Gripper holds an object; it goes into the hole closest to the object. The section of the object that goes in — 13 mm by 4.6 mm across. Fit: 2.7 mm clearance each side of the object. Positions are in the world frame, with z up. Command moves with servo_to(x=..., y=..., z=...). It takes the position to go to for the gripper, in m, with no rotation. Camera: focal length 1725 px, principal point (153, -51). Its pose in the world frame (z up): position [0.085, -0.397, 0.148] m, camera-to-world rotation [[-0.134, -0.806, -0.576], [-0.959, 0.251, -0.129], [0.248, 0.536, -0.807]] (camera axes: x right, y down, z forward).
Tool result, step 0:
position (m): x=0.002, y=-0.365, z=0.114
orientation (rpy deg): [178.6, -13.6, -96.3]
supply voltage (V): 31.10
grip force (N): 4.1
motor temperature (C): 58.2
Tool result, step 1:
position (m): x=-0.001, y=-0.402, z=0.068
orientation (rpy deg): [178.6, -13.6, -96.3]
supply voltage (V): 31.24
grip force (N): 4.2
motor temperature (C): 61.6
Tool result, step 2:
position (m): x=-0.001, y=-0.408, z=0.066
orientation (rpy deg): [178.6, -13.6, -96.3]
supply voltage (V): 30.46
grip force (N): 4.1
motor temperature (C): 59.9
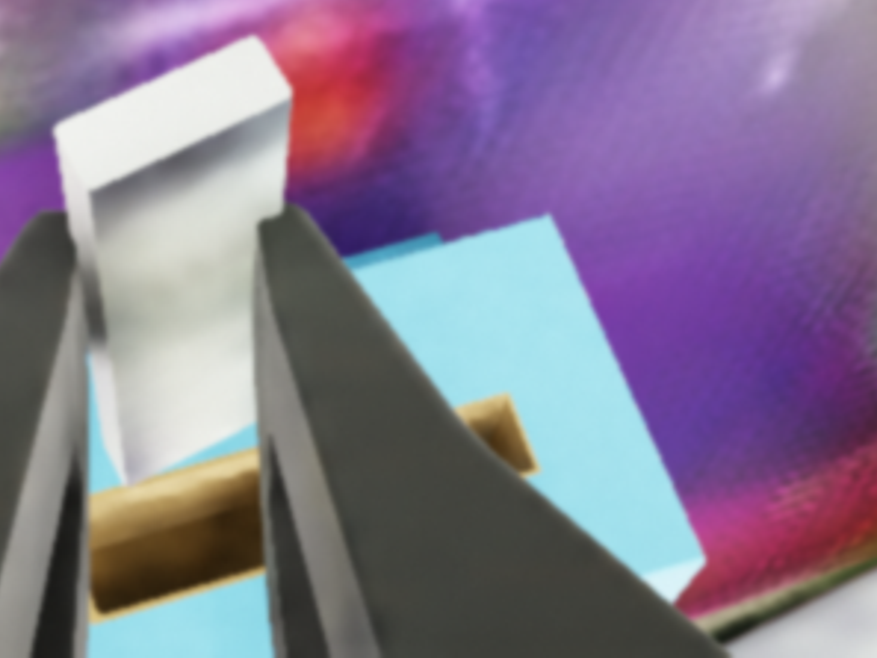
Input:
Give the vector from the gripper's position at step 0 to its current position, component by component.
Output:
x=-0.003, y=-0.043, z=-0.048
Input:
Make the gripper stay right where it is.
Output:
servo_to(x=-0.001, y=-0.408, z=0.066)
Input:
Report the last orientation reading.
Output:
[178.6, -13.6, -96.3]
